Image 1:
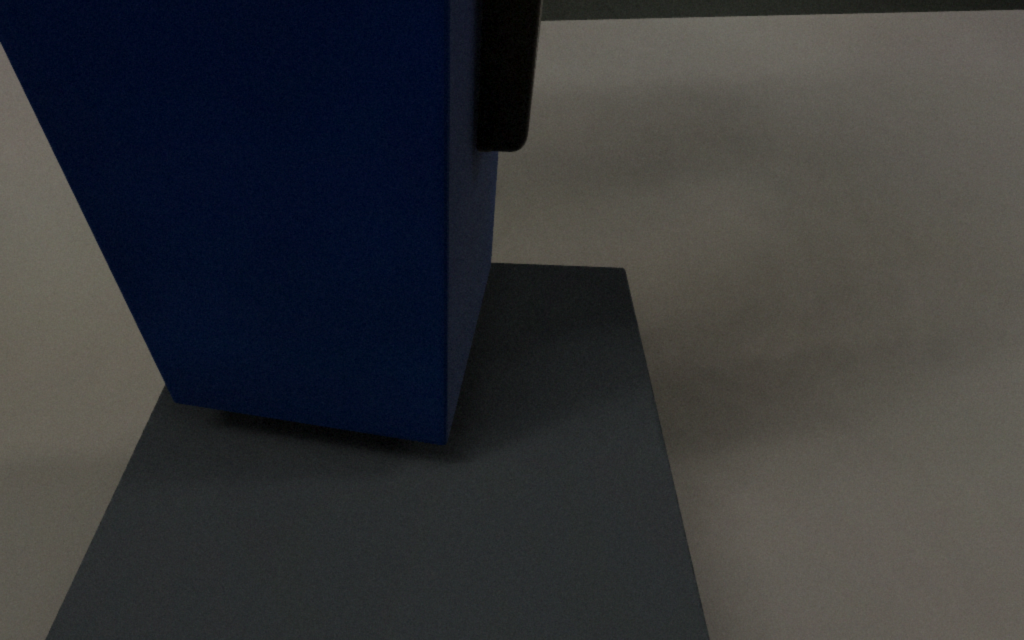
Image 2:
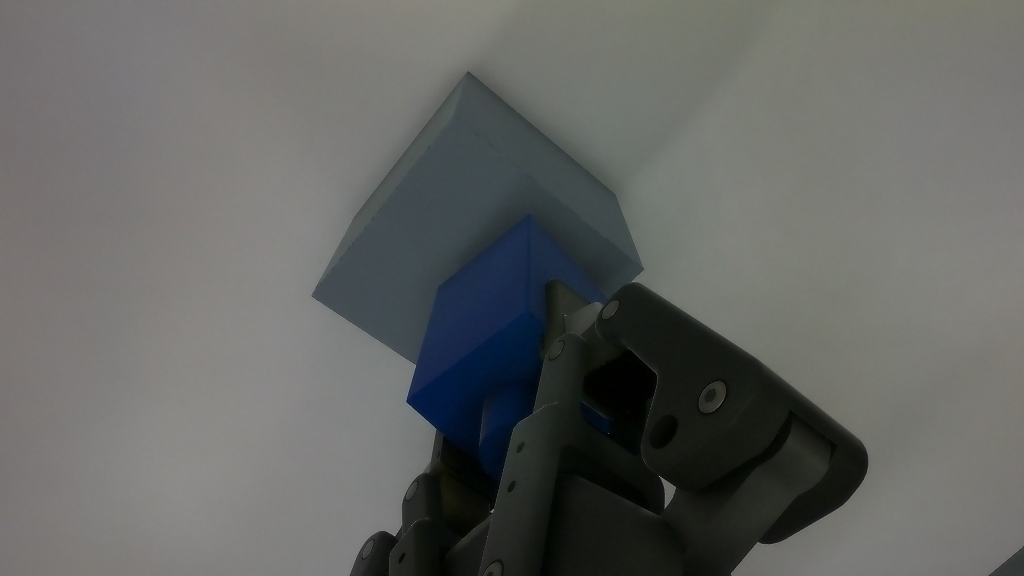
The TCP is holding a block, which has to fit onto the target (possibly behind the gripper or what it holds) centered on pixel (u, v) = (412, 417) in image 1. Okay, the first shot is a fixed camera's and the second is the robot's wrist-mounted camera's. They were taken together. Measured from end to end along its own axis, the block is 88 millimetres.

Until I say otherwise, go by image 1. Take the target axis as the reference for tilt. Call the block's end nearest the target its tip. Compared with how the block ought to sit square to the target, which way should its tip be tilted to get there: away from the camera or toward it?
Toward it
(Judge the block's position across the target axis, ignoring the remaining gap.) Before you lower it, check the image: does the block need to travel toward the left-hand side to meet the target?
No
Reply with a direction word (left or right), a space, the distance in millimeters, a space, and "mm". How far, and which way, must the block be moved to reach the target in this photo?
right 9.0 mm
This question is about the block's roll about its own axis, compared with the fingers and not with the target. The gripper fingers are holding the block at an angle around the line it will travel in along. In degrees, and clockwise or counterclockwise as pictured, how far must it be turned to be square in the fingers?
9 degrees, counterclockwise
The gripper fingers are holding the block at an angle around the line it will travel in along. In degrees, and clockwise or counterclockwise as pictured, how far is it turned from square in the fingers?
9 degrees, clockwise
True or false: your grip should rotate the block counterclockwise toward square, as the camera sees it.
True
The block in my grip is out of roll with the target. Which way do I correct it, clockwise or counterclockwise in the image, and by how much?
Counterclockwise, by 9°.
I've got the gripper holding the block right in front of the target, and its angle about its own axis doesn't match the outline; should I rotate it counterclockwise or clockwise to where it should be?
Rotate it 9° counterclockwise.
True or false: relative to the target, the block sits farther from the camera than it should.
True
